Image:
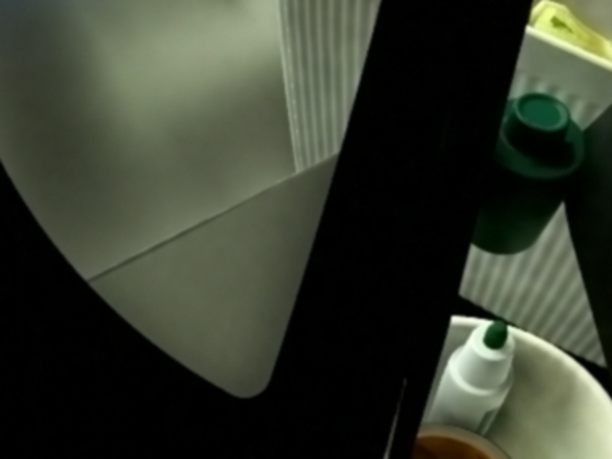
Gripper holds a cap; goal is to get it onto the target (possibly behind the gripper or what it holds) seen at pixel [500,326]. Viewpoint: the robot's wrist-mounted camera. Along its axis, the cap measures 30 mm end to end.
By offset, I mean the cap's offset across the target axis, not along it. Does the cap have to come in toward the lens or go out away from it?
in
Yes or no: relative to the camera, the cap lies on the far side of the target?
Yes
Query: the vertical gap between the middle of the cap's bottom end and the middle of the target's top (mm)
30.1
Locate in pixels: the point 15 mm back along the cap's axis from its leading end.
(517, 170)
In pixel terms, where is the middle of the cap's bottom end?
(498, 220)
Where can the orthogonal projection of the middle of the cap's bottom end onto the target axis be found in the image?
(536, 253)
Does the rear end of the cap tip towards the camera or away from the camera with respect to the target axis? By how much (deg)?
3 deg towards
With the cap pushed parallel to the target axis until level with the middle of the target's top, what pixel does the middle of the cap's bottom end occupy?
(469, 296)
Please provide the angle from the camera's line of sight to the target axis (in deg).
31
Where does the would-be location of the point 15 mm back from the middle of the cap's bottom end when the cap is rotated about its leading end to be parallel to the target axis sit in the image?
(517, 167)
